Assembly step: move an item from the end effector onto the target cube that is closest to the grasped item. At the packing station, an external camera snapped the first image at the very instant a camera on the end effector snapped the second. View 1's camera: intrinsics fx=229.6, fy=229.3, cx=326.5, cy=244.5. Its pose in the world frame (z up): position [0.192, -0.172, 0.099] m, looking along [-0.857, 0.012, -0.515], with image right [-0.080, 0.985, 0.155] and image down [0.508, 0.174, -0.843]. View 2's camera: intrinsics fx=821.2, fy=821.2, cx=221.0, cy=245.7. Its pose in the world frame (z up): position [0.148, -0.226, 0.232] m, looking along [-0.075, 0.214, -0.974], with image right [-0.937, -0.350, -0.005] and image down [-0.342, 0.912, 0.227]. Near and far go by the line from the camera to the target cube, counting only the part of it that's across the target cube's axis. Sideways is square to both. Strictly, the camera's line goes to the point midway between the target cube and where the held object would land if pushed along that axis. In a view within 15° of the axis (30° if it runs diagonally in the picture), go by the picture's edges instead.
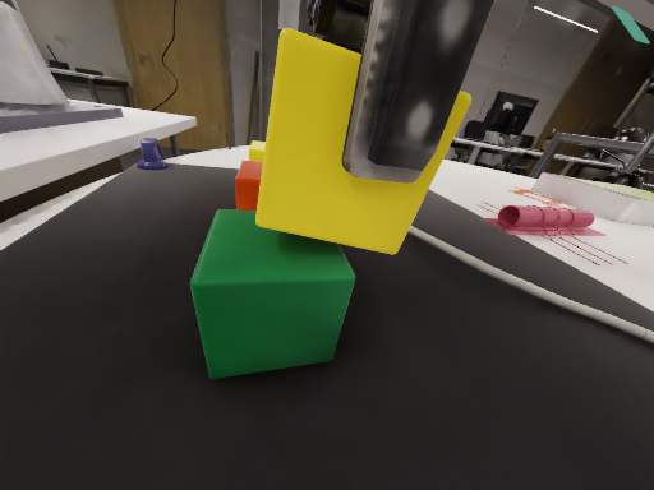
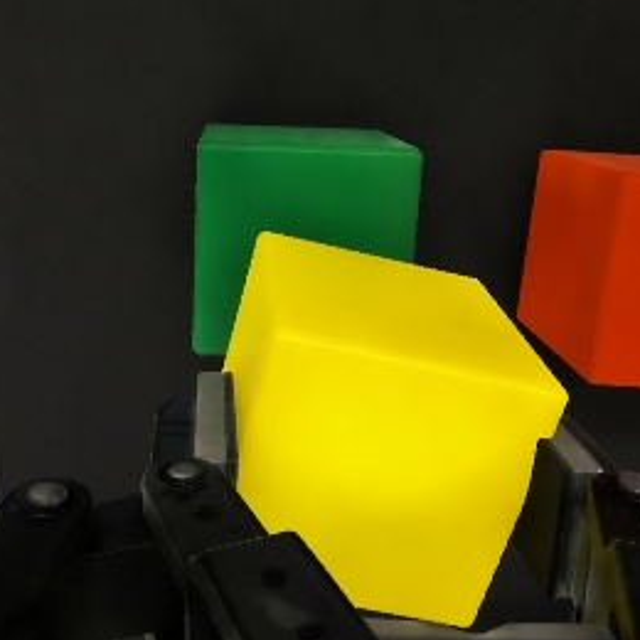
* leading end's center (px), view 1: (326, 215)
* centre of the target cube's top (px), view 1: (276, 236)
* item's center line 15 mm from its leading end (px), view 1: (335, 181)
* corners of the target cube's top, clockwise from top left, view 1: (216, 207), (324, 212), (358, 276), (187, 282)
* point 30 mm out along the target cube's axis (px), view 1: (280, 155)
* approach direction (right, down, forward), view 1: [-0.16, 0.84, 0.51]
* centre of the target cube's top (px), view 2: (305, 256)
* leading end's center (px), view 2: (339, 354)
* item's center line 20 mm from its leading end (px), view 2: (353, 400)
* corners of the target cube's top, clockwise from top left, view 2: (197, 141), (425, 149), (406, 364), (191, 356)
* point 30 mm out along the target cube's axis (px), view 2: (320, 294)
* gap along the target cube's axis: 6.1 mm
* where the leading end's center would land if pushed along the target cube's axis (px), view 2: (335, 345)
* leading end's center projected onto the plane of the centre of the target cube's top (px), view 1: (323, 227)

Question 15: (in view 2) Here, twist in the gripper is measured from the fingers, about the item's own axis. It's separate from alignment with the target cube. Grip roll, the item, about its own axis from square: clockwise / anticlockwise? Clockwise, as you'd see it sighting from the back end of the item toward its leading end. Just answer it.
clockwise

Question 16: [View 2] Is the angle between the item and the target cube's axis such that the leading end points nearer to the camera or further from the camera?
nearer

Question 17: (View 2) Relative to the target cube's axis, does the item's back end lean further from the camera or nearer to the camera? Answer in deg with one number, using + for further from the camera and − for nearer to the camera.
+6

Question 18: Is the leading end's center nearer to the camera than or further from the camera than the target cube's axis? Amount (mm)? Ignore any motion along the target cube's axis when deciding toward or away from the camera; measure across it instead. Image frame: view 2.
22.4 mm further

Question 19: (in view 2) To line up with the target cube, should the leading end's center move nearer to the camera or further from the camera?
nearer

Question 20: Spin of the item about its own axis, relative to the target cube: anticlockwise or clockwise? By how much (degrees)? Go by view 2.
11° clockwise

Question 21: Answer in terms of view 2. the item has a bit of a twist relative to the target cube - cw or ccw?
cw
